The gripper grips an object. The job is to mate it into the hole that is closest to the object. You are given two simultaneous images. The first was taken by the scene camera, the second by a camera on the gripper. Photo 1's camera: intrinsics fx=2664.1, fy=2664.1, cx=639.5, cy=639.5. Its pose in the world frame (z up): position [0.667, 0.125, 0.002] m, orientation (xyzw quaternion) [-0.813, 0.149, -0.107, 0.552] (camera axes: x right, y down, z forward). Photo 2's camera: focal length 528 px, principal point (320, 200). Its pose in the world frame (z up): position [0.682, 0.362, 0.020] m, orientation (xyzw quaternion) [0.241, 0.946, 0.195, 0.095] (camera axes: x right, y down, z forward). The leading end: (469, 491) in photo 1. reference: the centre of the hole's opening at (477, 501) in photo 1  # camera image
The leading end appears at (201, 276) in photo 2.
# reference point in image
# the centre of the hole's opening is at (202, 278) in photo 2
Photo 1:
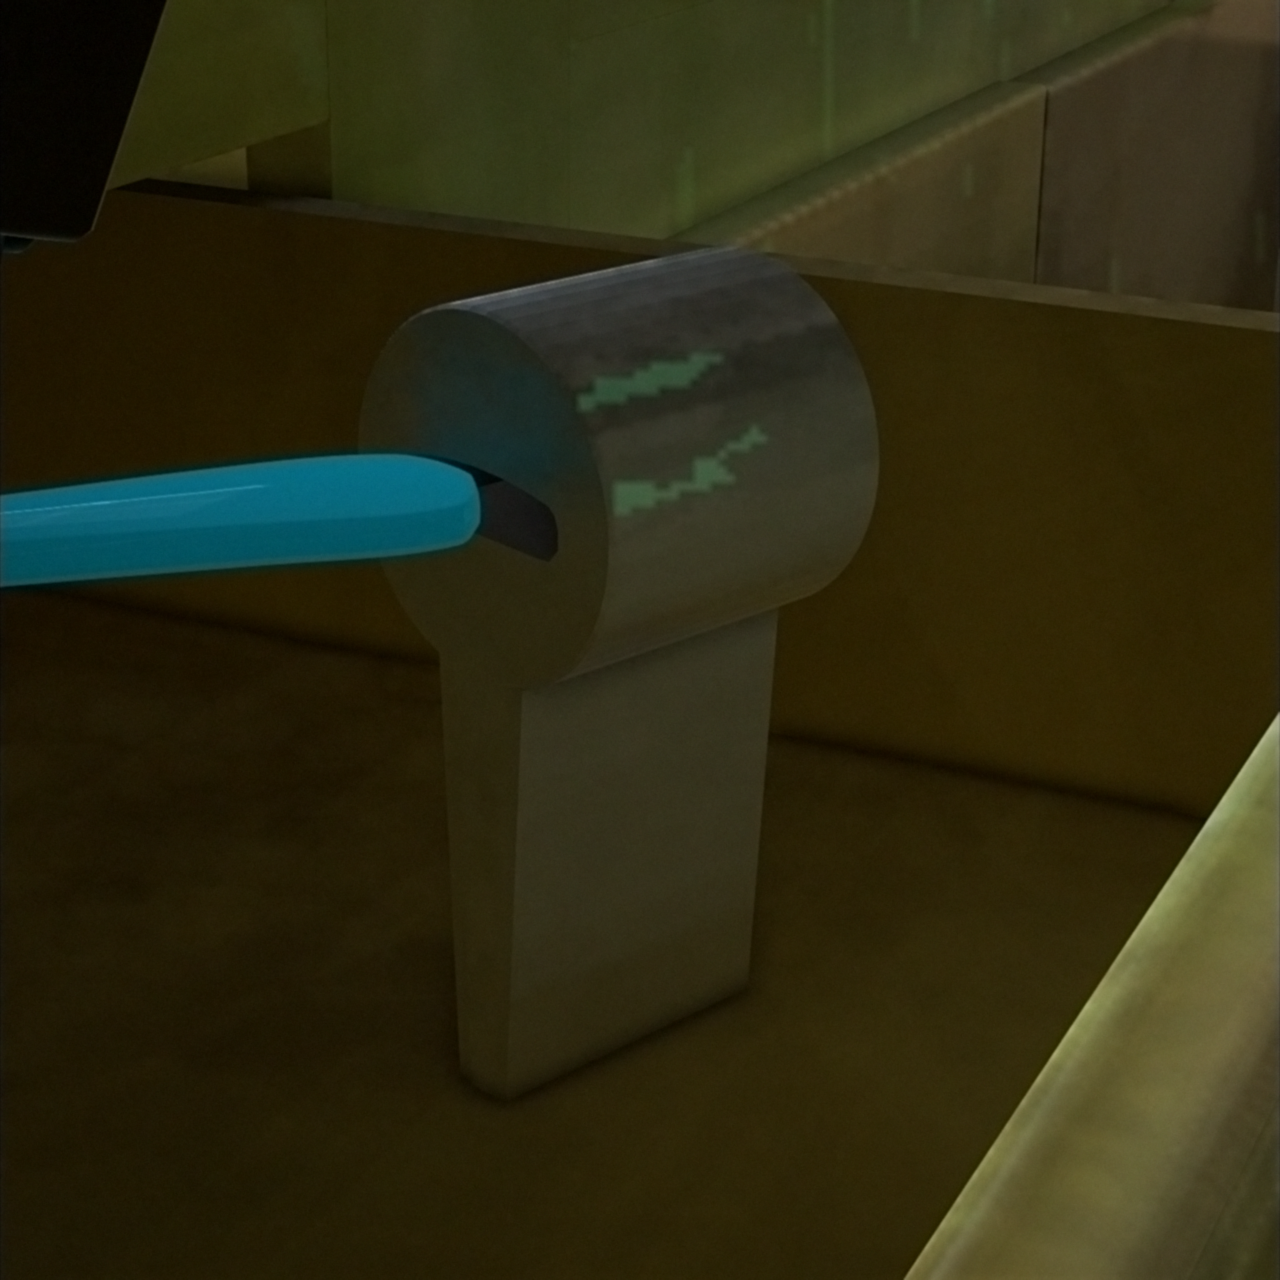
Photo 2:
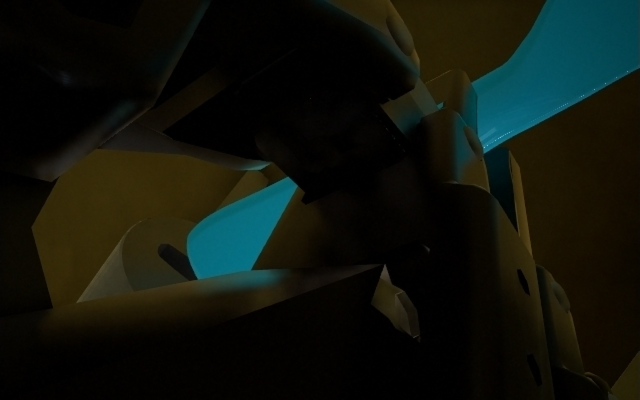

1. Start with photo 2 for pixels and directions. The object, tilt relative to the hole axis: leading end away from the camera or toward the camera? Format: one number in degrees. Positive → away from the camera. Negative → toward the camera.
0

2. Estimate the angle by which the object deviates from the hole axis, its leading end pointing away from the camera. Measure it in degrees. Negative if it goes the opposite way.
0

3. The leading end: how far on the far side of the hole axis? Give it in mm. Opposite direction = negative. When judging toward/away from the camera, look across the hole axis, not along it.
-1.8
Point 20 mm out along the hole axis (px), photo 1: (341, 538)
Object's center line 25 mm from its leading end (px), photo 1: (264, 510)
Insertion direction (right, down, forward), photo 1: [0.73, -0.25, 0.64]
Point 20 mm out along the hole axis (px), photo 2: (243, 228)
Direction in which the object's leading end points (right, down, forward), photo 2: [-0.82, 0.47, 0.34]
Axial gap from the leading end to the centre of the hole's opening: 1.7 mm
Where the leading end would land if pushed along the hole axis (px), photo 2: (198, 280)
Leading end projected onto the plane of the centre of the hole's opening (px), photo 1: (480, 488)

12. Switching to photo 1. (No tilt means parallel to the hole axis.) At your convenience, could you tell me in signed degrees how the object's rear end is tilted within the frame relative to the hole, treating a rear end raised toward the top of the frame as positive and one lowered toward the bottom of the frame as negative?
+9°

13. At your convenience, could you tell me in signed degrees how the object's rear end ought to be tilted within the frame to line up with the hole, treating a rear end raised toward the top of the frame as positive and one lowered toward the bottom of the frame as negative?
-9°
